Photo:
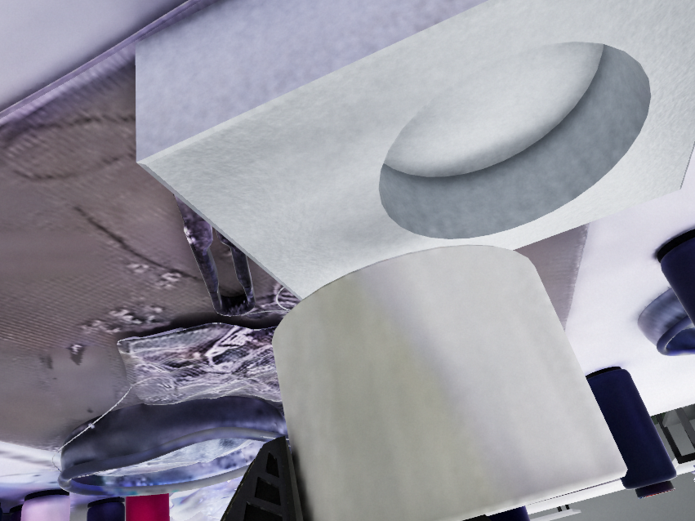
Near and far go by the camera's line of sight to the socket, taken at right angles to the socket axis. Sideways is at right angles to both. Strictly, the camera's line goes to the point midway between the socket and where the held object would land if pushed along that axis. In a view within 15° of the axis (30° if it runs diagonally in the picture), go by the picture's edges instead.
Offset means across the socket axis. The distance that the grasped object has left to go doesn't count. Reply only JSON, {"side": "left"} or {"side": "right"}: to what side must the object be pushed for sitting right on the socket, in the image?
{"side": "right"}
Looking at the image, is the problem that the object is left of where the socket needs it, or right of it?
It's left of it.
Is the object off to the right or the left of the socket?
It's off to the left.
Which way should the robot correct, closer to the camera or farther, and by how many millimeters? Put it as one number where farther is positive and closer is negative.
-2.8 mm
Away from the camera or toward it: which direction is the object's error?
Away from the camera.
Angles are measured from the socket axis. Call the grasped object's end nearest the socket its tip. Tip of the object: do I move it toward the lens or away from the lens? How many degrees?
Away from the lens, 2°
